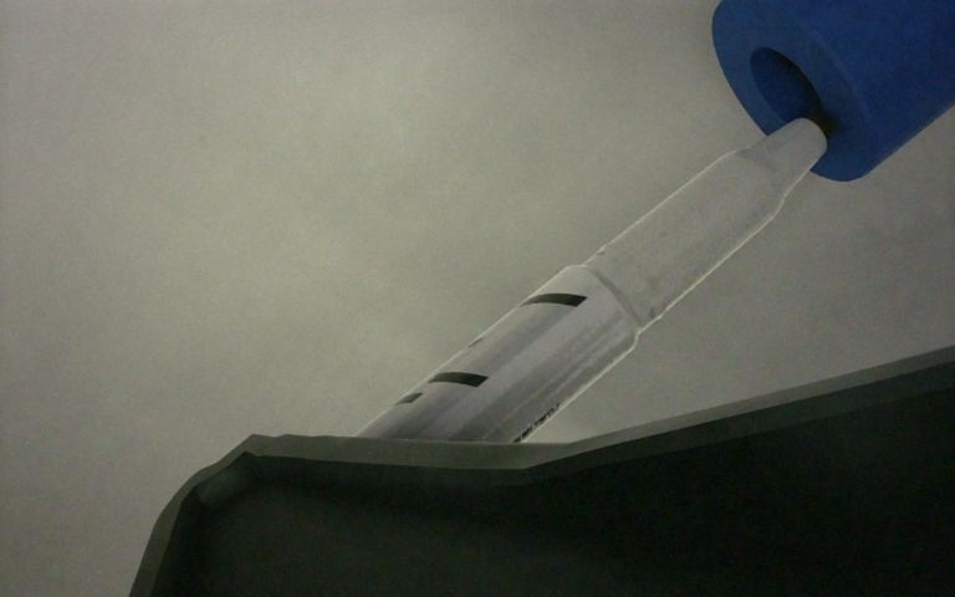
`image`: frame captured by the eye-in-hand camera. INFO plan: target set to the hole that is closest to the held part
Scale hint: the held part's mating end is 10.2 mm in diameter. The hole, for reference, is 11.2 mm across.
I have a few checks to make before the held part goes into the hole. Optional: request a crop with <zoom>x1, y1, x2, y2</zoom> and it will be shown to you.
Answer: <zoom>465, 0, 955, 490</zoom>
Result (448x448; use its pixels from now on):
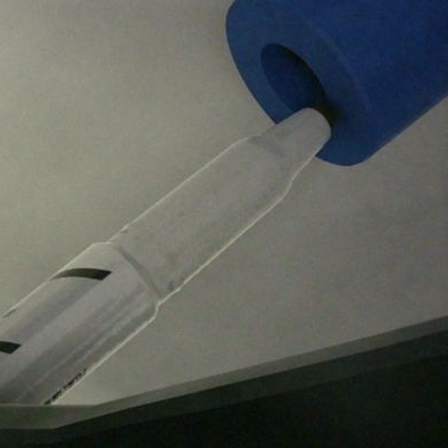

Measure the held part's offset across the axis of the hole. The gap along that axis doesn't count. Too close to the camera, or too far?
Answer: Too close.

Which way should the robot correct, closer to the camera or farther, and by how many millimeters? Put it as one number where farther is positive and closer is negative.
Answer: +3 mm

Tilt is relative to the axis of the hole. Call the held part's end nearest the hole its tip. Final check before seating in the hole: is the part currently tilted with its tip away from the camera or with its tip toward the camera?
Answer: It is tilted with its tip 8° away from the camera.

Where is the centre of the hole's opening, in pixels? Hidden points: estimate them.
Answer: [294, 83]

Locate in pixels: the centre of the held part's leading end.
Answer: [330, 111]

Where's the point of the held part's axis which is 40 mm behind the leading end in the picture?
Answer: [65, 329]

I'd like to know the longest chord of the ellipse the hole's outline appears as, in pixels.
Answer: 97 px

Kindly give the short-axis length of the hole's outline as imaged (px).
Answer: 43 px

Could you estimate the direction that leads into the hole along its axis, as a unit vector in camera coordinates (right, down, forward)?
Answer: [0.79, -0.61, 0.09]

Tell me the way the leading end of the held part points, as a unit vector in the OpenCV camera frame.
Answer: [0.76, -0.60, 0.23]

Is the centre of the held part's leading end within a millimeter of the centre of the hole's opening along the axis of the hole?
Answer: Yes

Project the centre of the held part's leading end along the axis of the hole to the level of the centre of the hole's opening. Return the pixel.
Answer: [331, 111]
